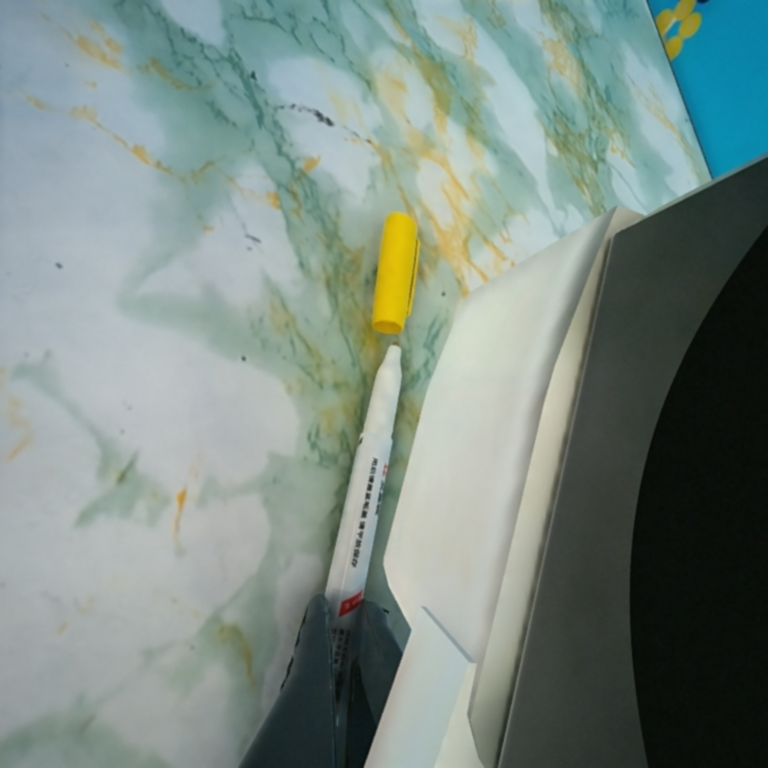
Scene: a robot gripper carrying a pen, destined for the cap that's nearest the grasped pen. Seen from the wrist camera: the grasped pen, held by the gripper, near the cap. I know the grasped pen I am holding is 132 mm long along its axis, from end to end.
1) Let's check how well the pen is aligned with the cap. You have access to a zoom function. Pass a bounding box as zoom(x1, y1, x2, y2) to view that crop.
zoom(330, 270, 480, 420)
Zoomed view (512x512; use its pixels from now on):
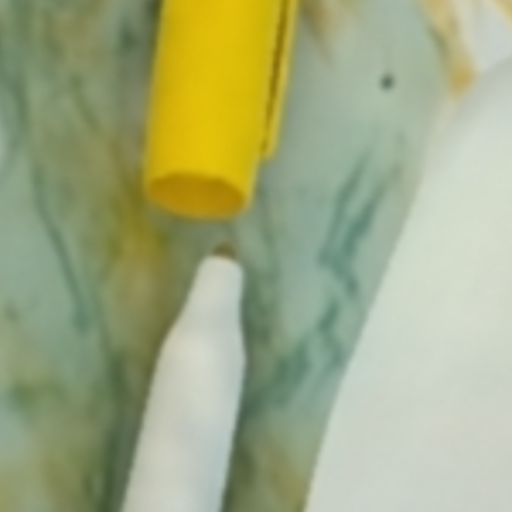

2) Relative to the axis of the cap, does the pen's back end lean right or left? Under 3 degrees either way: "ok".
left

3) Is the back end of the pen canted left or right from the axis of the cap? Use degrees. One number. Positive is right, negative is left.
-4
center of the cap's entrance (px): (196, 196)
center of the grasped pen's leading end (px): (226, 243)
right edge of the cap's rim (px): (243, 202)
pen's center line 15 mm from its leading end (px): (196, 387)
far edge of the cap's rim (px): (194, 216)
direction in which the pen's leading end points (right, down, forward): [0.19, -0.93, 0.32]
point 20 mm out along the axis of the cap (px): (170, 389)
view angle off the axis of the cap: 65 degrees
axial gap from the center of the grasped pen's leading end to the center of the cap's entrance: 4.6 mm
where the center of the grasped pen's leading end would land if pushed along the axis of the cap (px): (231, 200)
